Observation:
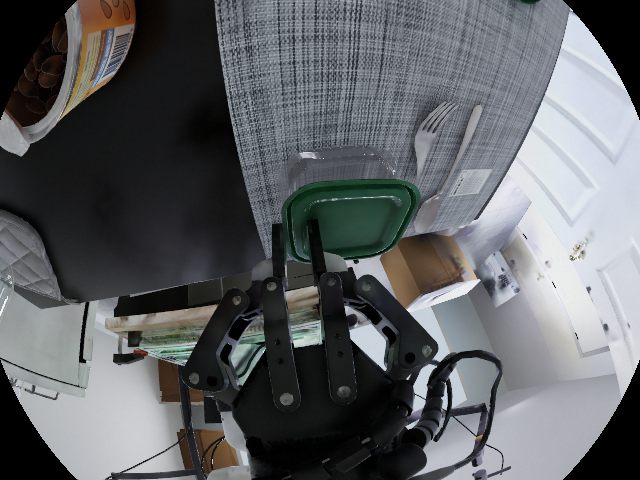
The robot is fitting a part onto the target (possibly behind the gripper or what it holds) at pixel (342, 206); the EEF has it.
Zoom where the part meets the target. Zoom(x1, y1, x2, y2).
zoom(210, 60, 450, 300)
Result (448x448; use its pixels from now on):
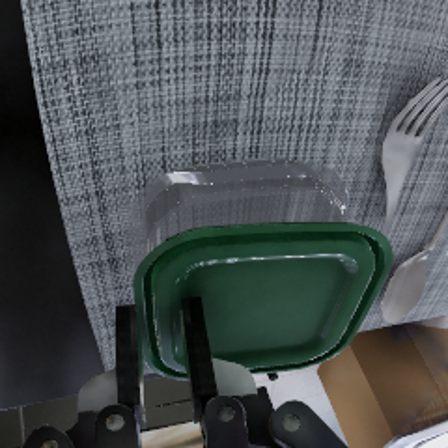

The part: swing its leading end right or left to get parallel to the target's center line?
Left

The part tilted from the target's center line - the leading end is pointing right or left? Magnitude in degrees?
Right, 7°

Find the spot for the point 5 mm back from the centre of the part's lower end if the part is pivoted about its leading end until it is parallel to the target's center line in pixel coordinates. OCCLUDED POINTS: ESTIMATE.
(263, 316)

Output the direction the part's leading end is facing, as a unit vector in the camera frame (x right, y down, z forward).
[-0.13, -0.83, 0.55]

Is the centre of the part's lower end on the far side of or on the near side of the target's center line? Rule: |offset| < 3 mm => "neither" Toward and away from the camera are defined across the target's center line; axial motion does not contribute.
Near side

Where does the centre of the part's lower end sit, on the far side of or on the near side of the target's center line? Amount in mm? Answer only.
Near side, 6.9 mm

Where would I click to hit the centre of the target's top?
(247, 272)

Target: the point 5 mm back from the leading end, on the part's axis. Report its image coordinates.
(261, 317)

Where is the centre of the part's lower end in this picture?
(258, 306)

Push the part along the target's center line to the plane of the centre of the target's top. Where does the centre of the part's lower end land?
(240, 263)

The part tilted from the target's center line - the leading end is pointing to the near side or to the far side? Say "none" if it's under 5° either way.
none

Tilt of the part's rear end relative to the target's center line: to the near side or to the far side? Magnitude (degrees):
0°

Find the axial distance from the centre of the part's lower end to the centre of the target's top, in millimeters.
23.3 mm

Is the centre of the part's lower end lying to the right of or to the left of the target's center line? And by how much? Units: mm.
Left, 1.3 mm

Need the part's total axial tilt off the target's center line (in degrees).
7°
